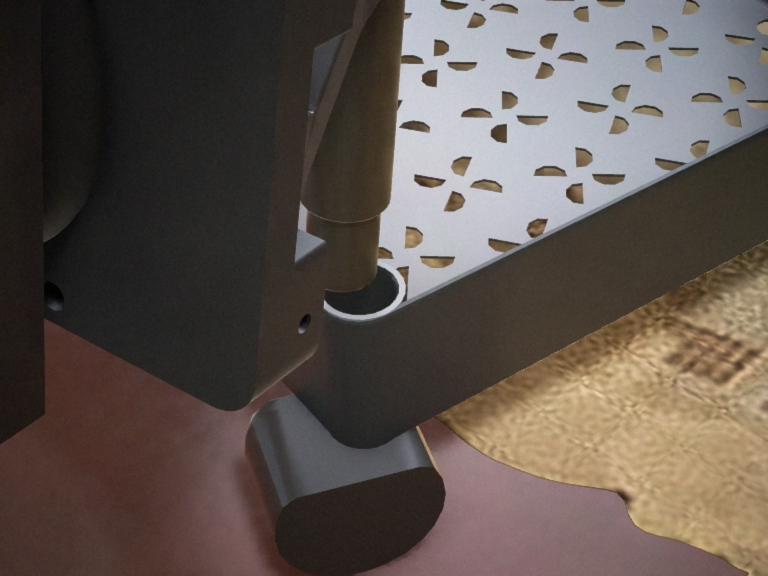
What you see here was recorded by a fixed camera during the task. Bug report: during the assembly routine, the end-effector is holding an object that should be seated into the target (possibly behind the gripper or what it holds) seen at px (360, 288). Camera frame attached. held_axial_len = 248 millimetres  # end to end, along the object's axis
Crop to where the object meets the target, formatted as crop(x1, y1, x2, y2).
crop(180, 110, 490, 420)
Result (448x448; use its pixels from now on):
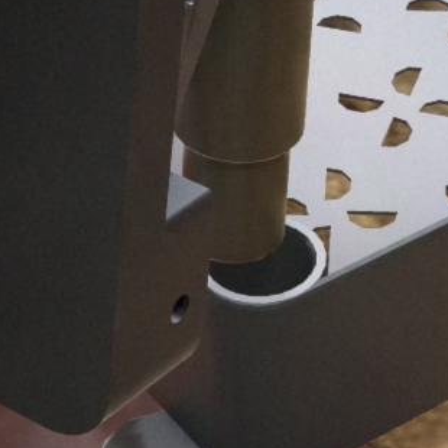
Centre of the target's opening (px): (260, 258)
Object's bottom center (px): (232, 233)
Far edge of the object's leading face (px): (231, 202)
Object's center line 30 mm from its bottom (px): (242, 38)
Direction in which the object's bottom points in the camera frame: [-0.06, 0.79, 0.61]
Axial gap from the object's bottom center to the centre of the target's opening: 3.2 mm
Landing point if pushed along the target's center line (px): (233, 251)
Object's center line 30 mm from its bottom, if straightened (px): (224, 49)
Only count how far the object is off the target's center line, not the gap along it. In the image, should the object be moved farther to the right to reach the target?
Yes
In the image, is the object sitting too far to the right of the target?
No
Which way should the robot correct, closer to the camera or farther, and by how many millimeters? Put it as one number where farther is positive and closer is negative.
-1.4 mm
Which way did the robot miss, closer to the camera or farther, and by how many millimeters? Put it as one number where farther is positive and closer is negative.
+1.4 mm
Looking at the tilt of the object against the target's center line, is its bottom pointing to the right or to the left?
Left
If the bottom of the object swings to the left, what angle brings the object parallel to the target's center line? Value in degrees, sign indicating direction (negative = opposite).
-4
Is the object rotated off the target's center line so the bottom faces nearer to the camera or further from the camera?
Nearer
